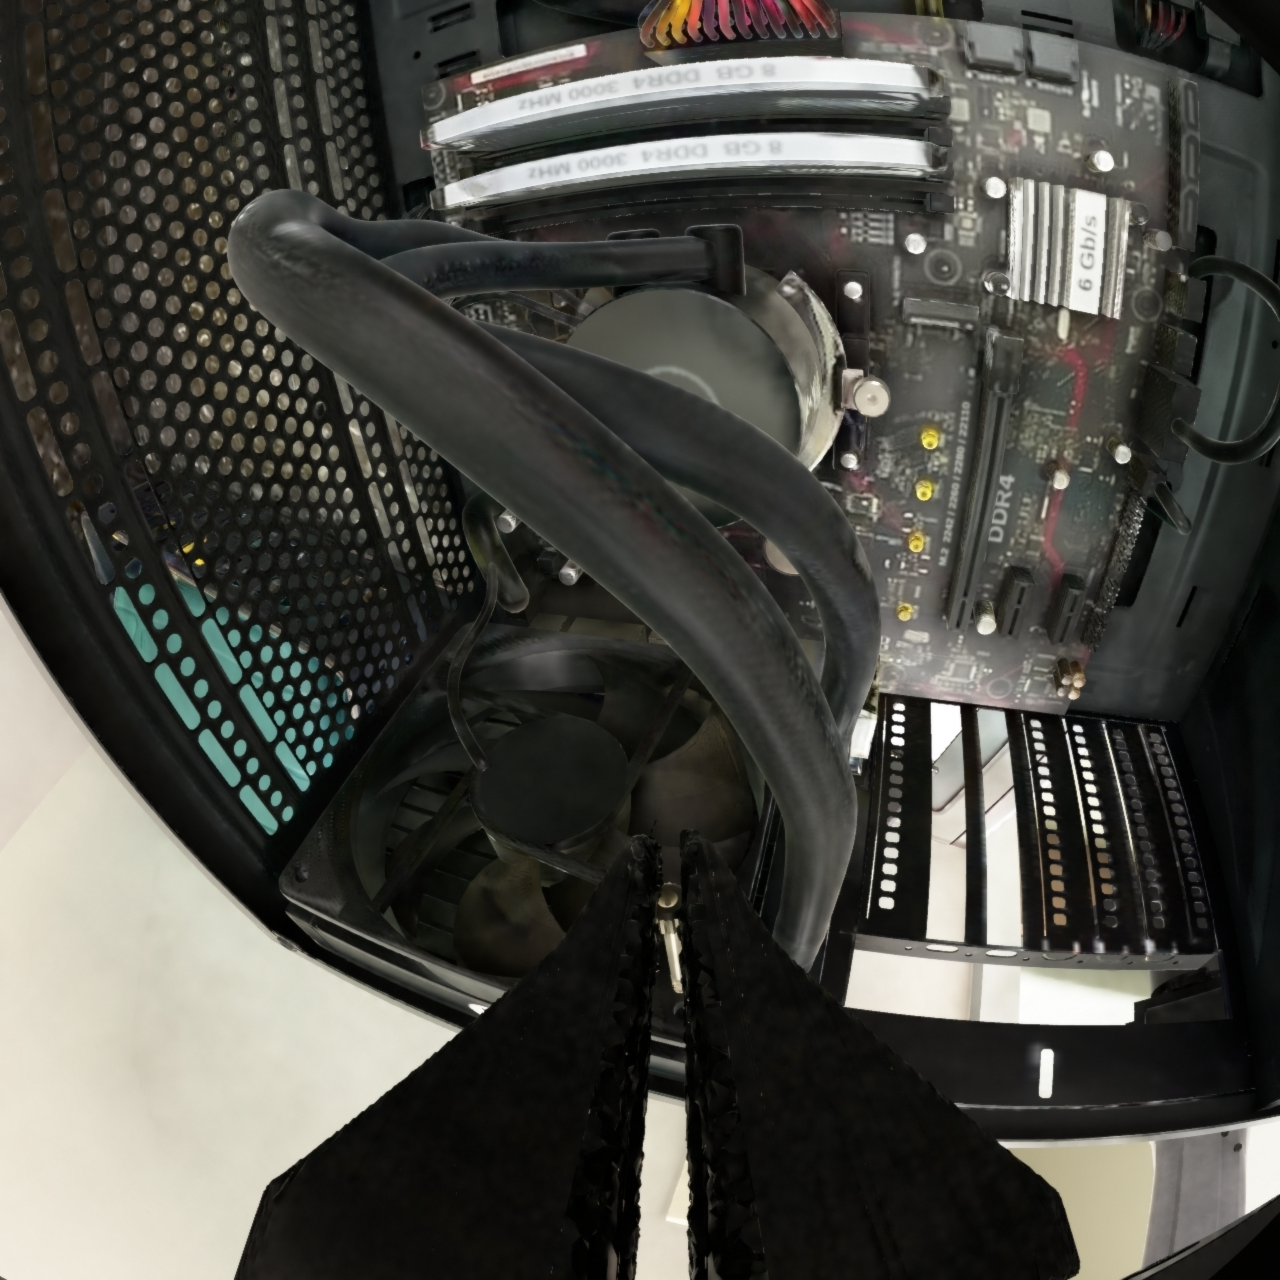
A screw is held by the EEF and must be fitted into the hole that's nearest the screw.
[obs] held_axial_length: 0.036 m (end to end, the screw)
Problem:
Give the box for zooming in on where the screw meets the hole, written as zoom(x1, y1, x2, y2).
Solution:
zoom(590, 890, 750, 1050)
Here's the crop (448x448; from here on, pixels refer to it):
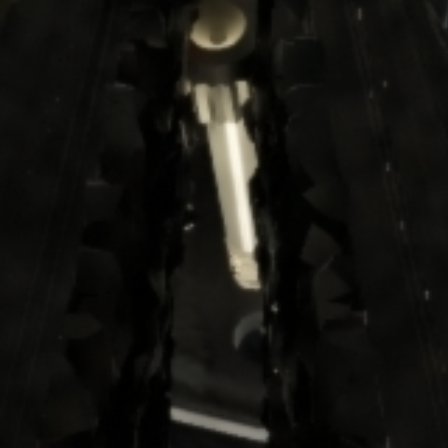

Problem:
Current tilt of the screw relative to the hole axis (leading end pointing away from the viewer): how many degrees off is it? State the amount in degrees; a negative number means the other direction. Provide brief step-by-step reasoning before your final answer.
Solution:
If it were straight, the screw would be seen about 20° from end-on
It's seen about 24° from end-on
Its rear end leans 24 - 20 = 4° away from the viewer, so its leading end points toward the viewer
So: -4

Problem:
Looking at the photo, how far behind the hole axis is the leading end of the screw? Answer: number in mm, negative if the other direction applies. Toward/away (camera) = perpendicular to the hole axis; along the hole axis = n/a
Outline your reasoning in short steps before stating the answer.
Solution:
Leading end at [255, 270], hole at [263, 337]
Gap along the axis ≈ 1.2 mm
Pushed straight in, it lands at [255, 276]
Its miss has a component of 61.5 px away from the viewer
Scale that way ≈ 12.14 px/mm
Offset = 61.5 / 12.14 = 5.1 mm
So: 5.1

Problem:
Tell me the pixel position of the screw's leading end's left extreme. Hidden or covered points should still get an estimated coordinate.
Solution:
[231, 274]

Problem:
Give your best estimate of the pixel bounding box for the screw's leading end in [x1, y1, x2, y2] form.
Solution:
[232, 250, 278, 291]

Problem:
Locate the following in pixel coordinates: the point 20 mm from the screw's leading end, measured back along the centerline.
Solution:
[235, 150]

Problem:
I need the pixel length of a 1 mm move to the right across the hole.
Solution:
13.7

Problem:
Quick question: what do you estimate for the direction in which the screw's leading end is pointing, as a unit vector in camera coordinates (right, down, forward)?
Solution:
[0.11, 0.82, 0.56]
